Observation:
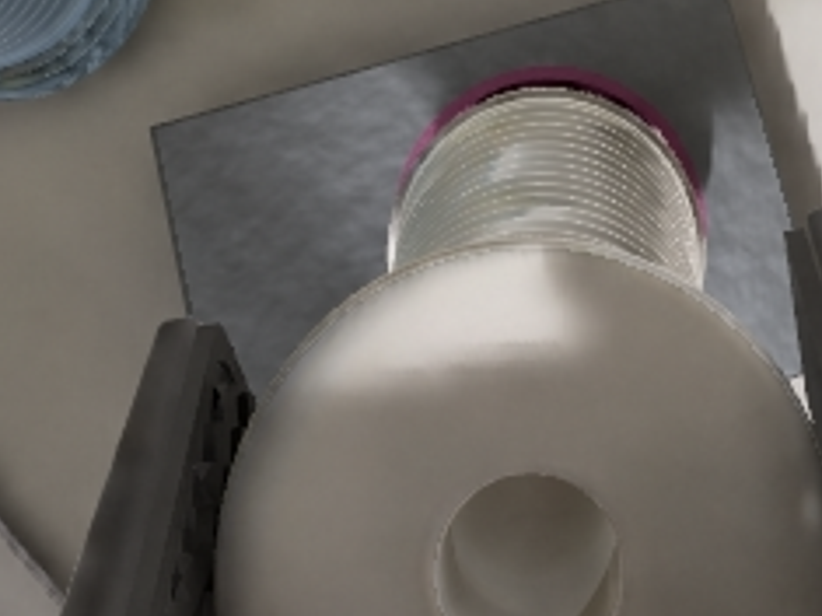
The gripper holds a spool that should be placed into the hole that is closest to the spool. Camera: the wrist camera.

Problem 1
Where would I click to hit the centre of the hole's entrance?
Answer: [549, 227]
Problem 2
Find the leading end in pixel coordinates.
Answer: [546, 249]
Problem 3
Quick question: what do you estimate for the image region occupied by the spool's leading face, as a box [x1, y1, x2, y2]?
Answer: [389, 88, 703, 414]
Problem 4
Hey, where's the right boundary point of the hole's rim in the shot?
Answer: [693, 227]
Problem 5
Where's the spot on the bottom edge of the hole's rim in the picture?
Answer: [549, 382]
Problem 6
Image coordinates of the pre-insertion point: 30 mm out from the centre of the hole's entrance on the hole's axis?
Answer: [549, 255]
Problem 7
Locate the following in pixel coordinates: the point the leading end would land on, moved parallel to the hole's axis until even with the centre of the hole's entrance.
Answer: [546, 224]
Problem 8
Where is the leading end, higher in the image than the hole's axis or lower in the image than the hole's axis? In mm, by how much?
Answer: 0.6 mm higher
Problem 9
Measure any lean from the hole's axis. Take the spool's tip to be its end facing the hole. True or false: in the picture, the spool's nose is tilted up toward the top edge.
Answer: True
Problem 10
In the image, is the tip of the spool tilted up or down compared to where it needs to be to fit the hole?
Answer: up
